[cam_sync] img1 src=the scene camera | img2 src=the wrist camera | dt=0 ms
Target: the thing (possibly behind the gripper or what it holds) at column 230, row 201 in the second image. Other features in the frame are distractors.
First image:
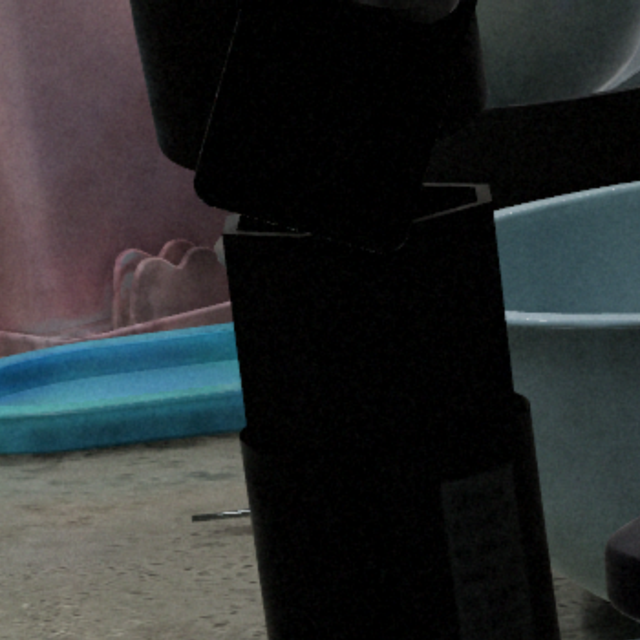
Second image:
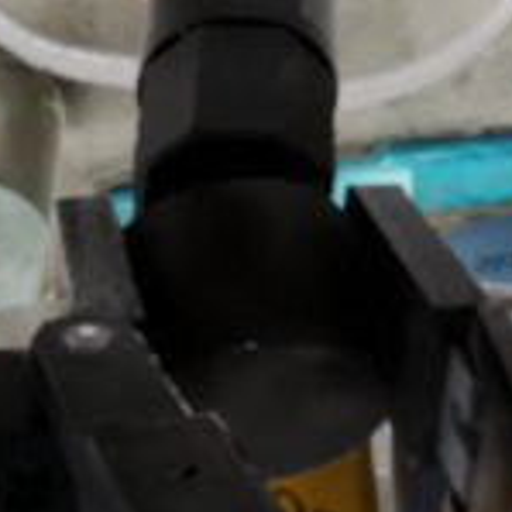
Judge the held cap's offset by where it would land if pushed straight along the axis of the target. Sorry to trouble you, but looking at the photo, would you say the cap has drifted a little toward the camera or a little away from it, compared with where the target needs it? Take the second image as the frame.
away
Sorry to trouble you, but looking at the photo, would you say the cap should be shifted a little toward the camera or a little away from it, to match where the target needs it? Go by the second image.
toward
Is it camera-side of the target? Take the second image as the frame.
No.
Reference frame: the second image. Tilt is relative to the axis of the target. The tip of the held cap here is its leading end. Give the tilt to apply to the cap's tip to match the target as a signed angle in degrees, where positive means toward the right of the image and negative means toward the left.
+11.3°
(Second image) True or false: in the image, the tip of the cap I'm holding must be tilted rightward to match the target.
True
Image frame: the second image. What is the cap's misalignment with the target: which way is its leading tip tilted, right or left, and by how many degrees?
Left, 11.3 degrees
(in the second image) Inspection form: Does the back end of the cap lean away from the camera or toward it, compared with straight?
The back end leans 1.8° away from the camera.
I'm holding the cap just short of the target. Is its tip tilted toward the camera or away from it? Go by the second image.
Toward the camera.
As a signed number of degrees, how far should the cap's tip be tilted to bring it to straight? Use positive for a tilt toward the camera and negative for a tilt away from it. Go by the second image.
-1.8°
